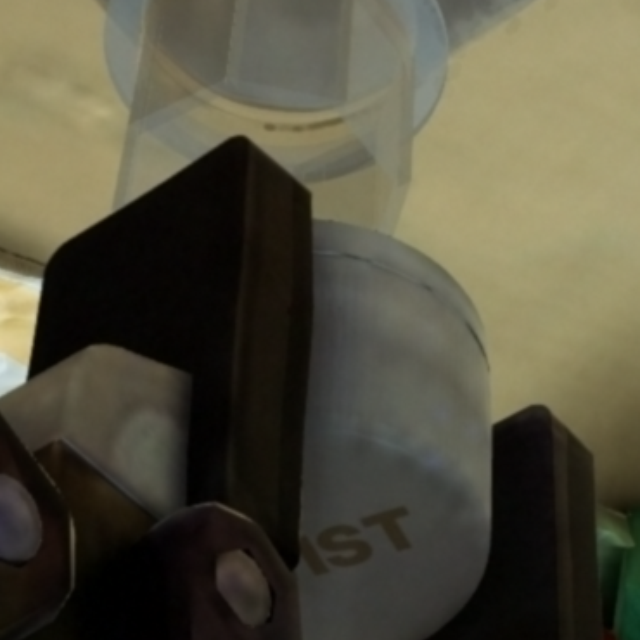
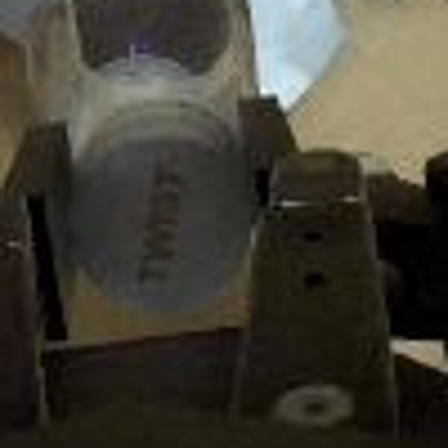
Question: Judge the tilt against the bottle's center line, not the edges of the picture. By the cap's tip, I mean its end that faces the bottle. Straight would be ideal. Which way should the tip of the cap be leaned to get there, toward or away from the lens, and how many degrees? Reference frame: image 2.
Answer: Toward the lens, 4°
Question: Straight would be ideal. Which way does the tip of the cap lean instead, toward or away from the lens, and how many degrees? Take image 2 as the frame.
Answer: Away from the lens, 4°
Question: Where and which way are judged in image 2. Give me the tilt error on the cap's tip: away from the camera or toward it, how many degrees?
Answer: Away from the camera, 4°
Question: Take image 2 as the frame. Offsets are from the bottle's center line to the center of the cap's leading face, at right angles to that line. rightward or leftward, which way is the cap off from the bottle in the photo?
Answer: rightward
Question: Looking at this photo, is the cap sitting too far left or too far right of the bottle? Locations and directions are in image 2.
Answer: It's sitting too far right.
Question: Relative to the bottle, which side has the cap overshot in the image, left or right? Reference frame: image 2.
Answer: Right
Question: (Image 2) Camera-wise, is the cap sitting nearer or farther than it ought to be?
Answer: nearer
